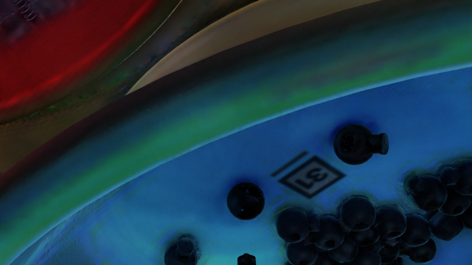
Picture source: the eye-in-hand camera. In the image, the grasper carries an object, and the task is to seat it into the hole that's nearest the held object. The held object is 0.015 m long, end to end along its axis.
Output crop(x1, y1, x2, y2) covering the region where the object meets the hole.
crop(190, 165, 290, 265)
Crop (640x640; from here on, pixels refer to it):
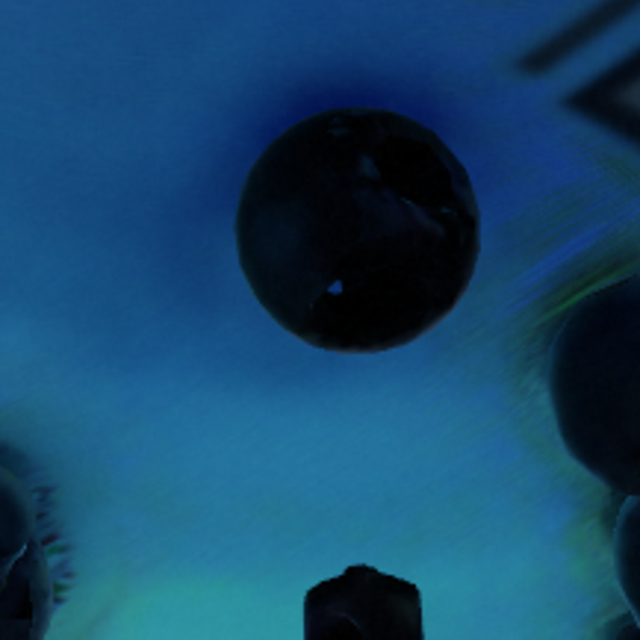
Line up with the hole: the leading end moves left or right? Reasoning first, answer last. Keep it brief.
Leading end at (360, 572), hole at (372, 307)
Gap along the axis ≈ 18.3 mm
Pushed straight in, it lands at (322, 352)
Its miss has a component of 57.4 px left
Scale that way ≈ 13.69 px/mm
Offset = 57.4 / 13.69 = 4.2 mm
Answer: Right
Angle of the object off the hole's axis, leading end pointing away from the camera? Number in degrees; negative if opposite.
-3
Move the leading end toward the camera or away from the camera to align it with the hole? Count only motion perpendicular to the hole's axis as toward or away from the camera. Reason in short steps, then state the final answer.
Leading end at (360, 572), hole at (372, 307)
Gap along the axis ≈ 18.3 mm
Pushed straight in, it lands at (322, 352)
Its miss has a component of 35.0 px away from the camera
Scale that way ≈ 7.65 px/mm
Offset = 35.0 / 7.65 = 4.6 mm
Answer: Toward
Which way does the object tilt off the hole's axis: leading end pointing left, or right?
Right
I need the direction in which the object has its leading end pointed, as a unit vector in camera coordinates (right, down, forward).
[-0.04, -0.76, 0.64]
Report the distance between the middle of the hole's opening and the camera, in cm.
24.2 cm
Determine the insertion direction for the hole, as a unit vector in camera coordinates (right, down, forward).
[-0.14, -0.72, 0.68]
